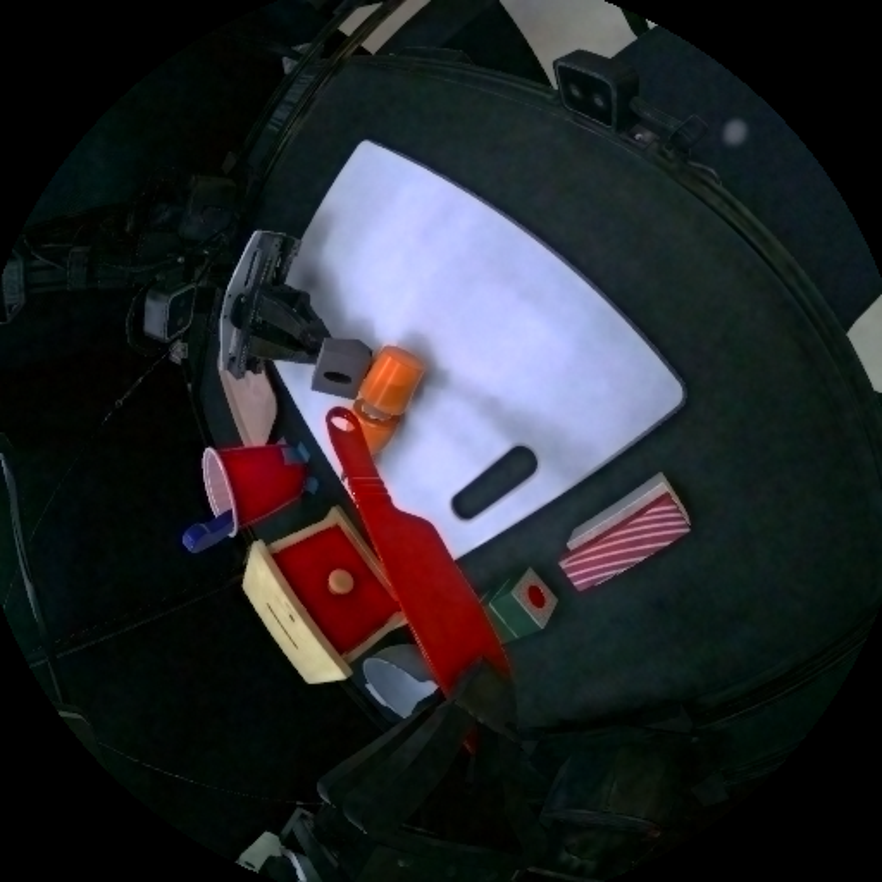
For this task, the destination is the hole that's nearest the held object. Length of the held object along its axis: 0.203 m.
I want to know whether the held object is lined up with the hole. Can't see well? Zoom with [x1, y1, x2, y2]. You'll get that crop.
[240, 300, 450, 510]
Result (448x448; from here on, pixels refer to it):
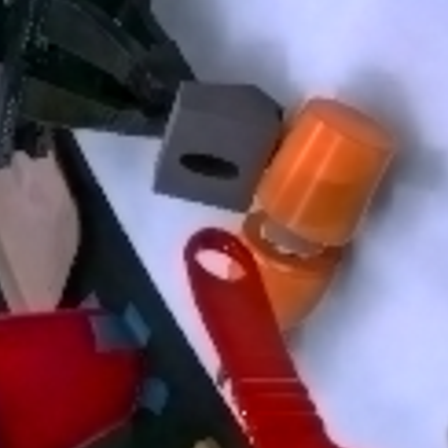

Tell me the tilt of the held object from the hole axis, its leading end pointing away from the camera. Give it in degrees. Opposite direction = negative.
-3

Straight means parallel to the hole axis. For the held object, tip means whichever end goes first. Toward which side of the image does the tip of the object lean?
Left

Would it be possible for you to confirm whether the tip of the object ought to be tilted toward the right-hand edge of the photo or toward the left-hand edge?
It ought to be tilted toward the right-hand edge.

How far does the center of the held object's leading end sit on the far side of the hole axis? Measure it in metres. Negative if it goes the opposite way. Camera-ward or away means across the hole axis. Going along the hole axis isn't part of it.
-0.0034

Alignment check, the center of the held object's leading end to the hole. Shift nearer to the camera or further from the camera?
further

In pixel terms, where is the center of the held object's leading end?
(208, 234)

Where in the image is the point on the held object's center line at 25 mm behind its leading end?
(231, 287)

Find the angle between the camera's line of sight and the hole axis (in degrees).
30

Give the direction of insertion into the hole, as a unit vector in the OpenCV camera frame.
[-0.26, -0.65, 0.71]

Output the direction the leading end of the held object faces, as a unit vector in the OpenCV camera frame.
[-0.48, -0.67, 0.57]

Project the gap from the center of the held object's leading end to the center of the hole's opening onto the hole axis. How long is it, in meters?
Unclear at this size: roughly 0.0320 to 0.0590 m. A closer look would settle it.

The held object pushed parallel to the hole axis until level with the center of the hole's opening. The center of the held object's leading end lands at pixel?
(207, 158)

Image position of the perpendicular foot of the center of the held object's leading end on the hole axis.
(212, 243)

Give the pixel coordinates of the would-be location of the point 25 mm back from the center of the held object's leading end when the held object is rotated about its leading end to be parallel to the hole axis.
(209, 286)
